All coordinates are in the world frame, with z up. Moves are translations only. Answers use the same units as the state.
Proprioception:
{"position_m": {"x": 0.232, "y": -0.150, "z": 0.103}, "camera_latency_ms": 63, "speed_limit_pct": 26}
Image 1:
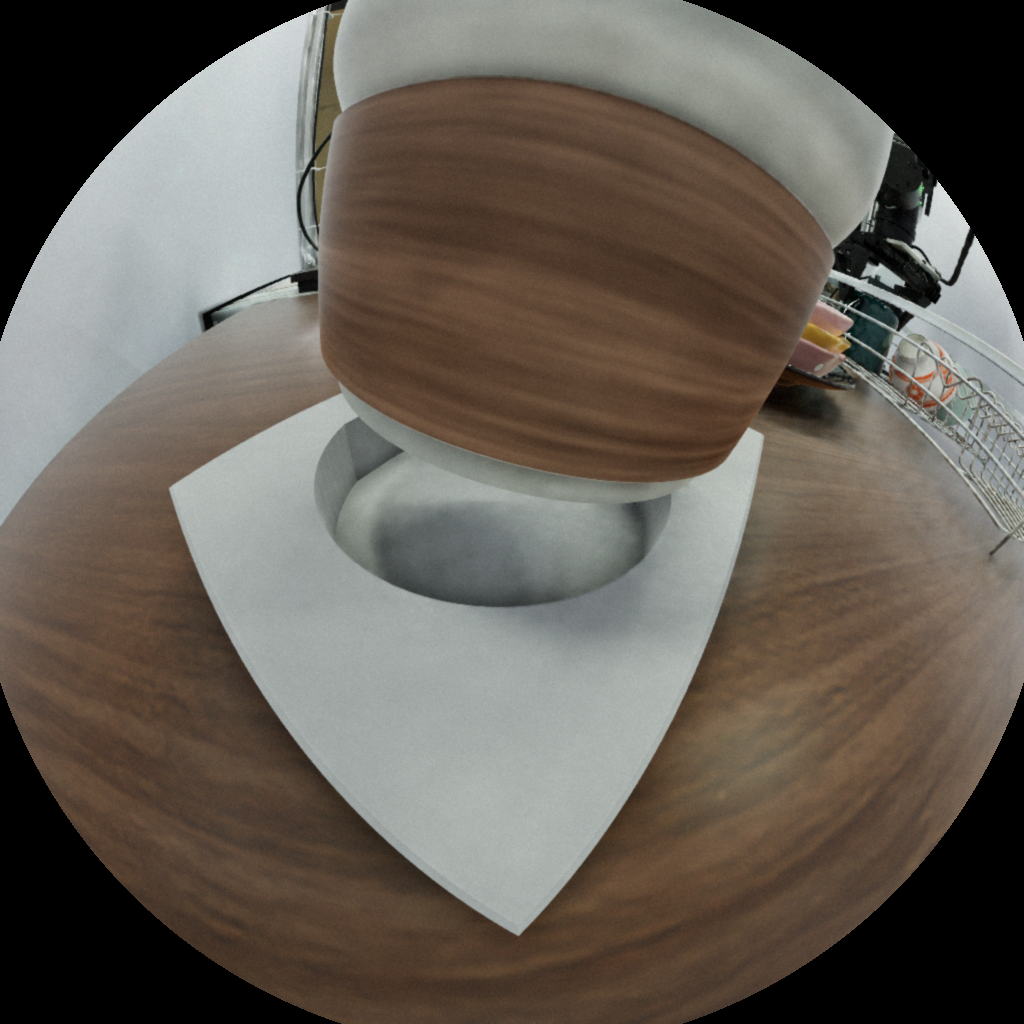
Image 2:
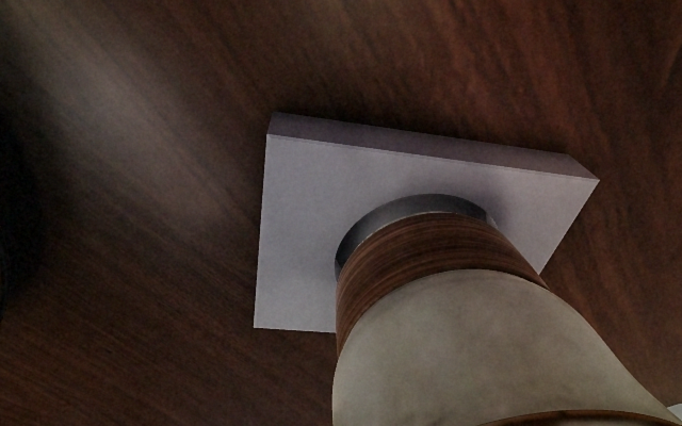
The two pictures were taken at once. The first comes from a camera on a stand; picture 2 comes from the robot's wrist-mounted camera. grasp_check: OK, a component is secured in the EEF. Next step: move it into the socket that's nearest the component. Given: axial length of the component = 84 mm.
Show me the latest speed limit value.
26%

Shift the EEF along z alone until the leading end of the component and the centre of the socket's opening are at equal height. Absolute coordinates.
{"x": 0.232, "y": -0.150, "z": 0.086}

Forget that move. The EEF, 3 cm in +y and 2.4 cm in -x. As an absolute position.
{"x": 0.208, "y": -0.120, "z": 0.103}
